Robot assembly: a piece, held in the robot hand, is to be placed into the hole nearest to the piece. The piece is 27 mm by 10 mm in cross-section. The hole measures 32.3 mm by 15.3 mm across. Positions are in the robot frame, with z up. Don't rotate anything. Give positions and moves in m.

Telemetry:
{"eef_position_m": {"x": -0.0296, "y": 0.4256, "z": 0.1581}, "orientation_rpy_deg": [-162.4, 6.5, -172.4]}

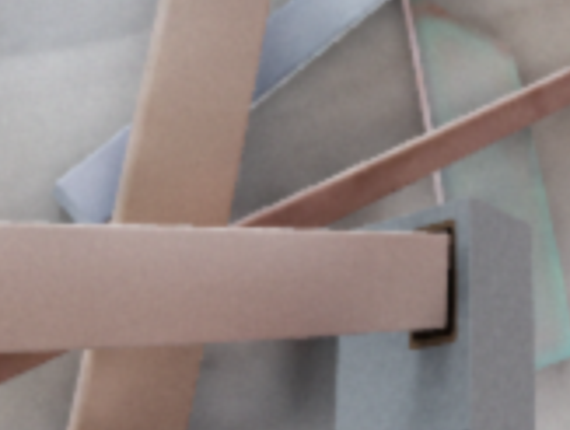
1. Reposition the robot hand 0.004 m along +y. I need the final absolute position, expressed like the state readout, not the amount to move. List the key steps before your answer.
Now at {"x": -0.0296, "y": 0.4256, "z": 0.1581}
Move by {"x": 0.0000, "y": 0.0040, "z": 0.0000}
x: -0.0296 + 0.0000 = -0.0296
y: 0.4256 + 0.0040 = 0.4296
z: 0.1581 + 0.0000 = 0.1581
Answer: {"x": -0.0296, "y": 0.4296, "z": 0.1581}
